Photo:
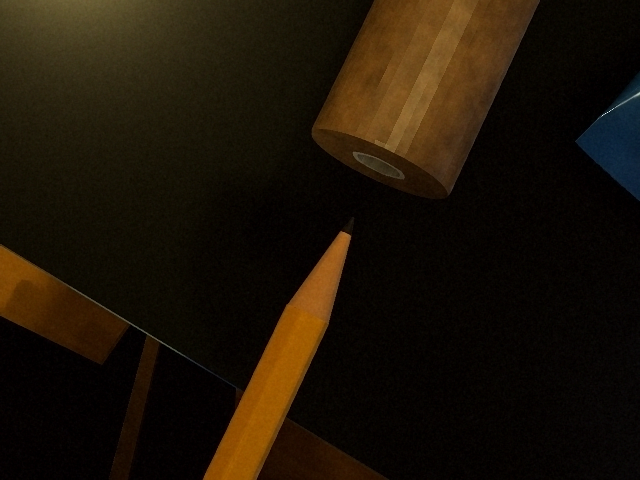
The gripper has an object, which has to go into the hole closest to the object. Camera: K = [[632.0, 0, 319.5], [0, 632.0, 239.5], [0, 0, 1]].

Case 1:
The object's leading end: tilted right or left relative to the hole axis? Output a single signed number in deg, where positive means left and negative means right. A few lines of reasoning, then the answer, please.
Leading end at (353, 217)
30 mm back along its center line: (271, 392)
If it were straight, that would be at (271, 389)
The difference has a component of 0.6 px right
At about 6.49 px/mm, that's 0.6 / 6.49 = 0.1 mm
Its tail end leans asin(0.1 / 30) = 0° that way
Answer: 0
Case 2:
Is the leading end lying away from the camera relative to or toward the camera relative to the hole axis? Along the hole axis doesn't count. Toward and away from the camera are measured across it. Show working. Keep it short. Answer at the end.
Leading end at (353, 217), hole at (378, 165)
Gap along the axis ≈ 10.2 mm
Pushed straight in, it lands at (380, 160)
Its miss has a component of 5.5 px toward the camera
Scale that way ≈ 1.35 px/mm
Offset = 5.5 / 1.35 = 4.1 mm
Answer: toward
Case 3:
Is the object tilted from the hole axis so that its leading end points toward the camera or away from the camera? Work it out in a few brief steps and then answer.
If it were straight, the object would be seen about 83° from end-on
It's seen about 78° from end-on
Its tail end leans 83 - 78 = 5° toward the camera, so its leading end points away from the camera
Answer: away
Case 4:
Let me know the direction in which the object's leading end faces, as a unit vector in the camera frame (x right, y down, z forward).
[0.43, -0.89, 0.16]
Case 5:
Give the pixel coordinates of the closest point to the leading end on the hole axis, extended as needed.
(352, 220)
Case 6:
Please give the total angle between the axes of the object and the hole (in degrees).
5°
